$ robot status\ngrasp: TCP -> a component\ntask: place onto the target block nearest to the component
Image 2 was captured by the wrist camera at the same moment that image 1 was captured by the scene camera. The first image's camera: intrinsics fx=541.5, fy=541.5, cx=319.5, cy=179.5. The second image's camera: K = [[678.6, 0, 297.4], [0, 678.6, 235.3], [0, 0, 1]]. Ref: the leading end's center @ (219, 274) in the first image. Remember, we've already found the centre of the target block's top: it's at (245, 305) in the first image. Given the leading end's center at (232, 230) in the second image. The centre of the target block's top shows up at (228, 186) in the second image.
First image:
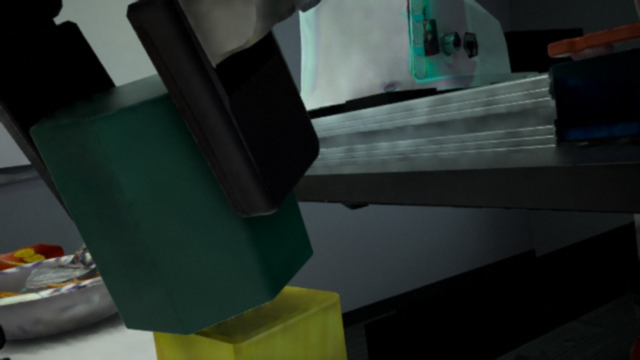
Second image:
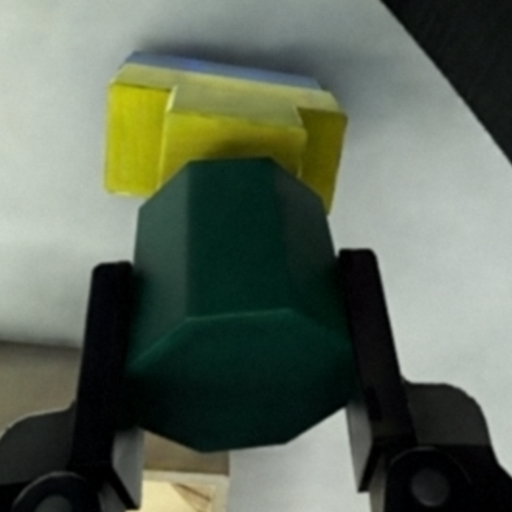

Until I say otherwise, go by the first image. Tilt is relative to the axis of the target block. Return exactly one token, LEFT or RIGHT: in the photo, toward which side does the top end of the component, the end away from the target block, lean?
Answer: LEFT
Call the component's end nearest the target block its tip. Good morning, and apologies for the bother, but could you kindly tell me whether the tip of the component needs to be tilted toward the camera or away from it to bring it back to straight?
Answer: Toward
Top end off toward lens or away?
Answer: toward
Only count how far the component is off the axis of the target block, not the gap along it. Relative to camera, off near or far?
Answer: Near
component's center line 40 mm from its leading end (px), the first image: (144, 87)
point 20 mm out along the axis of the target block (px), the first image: (232, 214)
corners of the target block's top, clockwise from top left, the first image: (146, 319), (252, 280), (343, 291), (235, 342)
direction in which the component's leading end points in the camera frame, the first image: [0.27, 0.90, 0.33]
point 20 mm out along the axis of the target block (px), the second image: (230, 221)
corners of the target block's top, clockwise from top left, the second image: (164, 107), (310, 129), (286, 257), (150, 240)
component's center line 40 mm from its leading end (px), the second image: (241, 388)
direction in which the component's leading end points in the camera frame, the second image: [-0.11, -0.66, 0.75]
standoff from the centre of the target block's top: 8.8 mm
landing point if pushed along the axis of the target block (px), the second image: (231, 215)
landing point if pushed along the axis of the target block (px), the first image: (225, 316)
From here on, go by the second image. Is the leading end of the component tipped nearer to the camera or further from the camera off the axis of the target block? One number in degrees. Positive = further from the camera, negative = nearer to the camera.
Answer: -18
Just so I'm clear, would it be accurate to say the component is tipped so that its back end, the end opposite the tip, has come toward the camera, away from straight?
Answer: No
